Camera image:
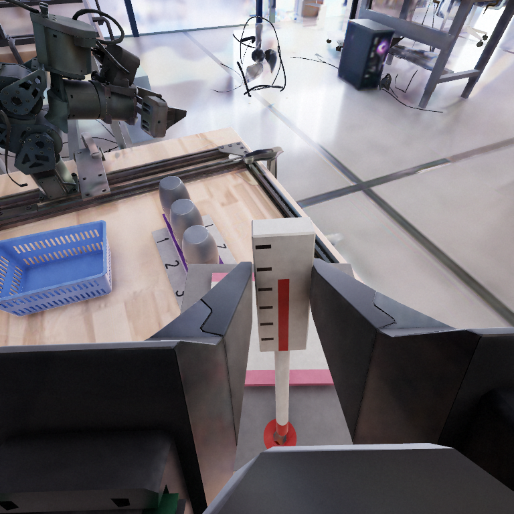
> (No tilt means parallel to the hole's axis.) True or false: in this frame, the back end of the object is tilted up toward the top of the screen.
True
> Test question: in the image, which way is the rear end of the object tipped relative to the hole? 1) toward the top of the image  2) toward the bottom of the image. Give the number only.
1
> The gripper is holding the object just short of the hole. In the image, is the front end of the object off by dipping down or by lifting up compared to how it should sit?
down
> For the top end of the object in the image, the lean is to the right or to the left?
left
